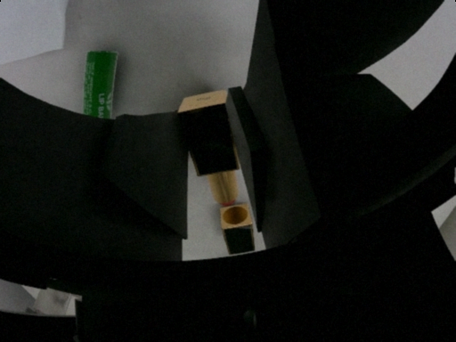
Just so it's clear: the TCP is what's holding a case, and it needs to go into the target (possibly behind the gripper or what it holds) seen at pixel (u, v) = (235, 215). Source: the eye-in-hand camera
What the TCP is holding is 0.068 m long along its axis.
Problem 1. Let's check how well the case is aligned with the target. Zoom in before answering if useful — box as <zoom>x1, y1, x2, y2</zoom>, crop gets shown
<zoom>160, 100, 330, 270</zoom>
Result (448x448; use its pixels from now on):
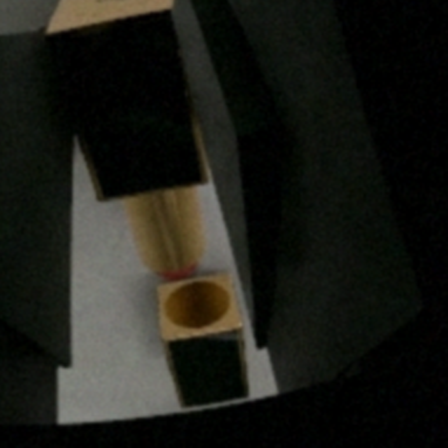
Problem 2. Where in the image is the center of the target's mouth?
[197, 303]
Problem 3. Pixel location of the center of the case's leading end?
[175, 261]
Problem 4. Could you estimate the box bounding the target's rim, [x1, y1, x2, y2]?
[164, 281, 230, 328]
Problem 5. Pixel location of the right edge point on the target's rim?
[229, 297]
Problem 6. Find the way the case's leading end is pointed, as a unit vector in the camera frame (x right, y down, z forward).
[0.16, 0.77, 0.61]
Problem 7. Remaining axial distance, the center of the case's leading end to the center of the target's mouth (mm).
22.8 mm
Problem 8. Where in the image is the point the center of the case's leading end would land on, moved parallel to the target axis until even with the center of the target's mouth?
[188, 321]
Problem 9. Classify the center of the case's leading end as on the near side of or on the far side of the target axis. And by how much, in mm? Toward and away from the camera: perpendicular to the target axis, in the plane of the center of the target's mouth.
6.4 mm to the near side
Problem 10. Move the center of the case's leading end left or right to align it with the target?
right
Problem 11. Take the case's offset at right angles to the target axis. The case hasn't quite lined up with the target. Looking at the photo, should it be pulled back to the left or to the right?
It should be pulled back to the right.
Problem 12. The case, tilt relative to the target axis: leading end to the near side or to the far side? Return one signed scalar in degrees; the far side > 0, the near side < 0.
6
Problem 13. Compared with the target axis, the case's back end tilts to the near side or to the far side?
near side
